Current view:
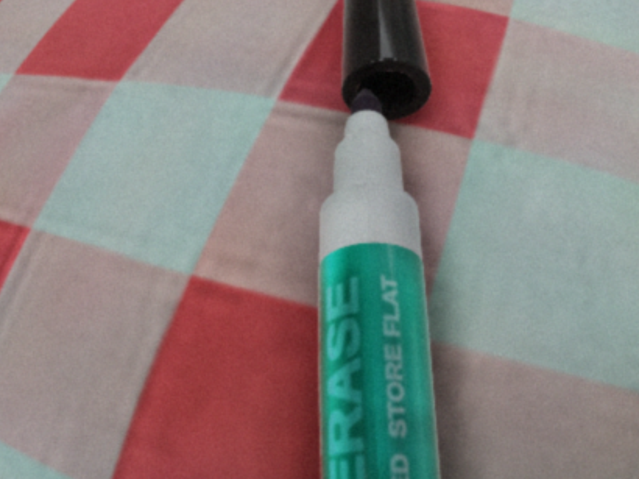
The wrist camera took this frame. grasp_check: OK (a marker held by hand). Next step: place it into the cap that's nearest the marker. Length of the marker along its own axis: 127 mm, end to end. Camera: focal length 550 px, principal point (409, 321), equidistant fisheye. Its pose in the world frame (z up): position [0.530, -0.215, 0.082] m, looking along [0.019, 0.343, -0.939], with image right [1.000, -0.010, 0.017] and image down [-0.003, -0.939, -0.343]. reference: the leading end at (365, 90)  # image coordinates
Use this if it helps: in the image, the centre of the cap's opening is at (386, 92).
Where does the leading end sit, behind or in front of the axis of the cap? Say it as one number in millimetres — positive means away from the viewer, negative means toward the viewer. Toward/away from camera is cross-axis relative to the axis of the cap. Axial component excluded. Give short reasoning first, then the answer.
Leading end at (365, 90), cap at (386, 92)
Gap along the axis ≈ 1.0 mm
Pushed straight in, it lands at (365, 87)
Its miss has a component of 7.1 px toward the viewer
Scale that way ≈ 3.77 px/mm
Offset = 7.1 / 3.77 = 1.9 mm
Answer: -1.9

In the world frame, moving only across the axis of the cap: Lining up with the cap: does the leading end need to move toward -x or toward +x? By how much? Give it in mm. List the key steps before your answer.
Move to the right ≈ 3.7 mm, along [1.00, 0.07, 0.01]
Move away from the viewer ≈ 1.9 mm, along [0.01, 0.00, -1.00]
x: 3.7 × 1.0 + 1.9 × 0.01 = 3.7 mm
Answer: 3.7 mm +x

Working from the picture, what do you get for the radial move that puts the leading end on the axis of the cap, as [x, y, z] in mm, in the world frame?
[3.8, 0.3, -1.8]

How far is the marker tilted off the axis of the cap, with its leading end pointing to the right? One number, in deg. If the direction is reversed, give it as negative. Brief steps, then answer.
Leading end at (365, 90)
50 mm back along its center line: (374, 361)
If it were straight, that would be at (381, 366)
The difference has a component of 5.7 px to the left
At about 7.47 px/mm, that's 5.7 / 7.47 = 0.8 mm
Its back end leans asin(0.8 / 50) = 1° that way, so its leading end points to the right
Answer: 1

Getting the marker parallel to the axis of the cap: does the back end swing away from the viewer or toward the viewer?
Away

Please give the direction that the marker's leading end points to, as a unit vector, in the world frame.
[-0.05, 1.00, -0.04]
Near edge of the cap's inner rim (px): (385, 71)
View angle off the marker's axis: 43°
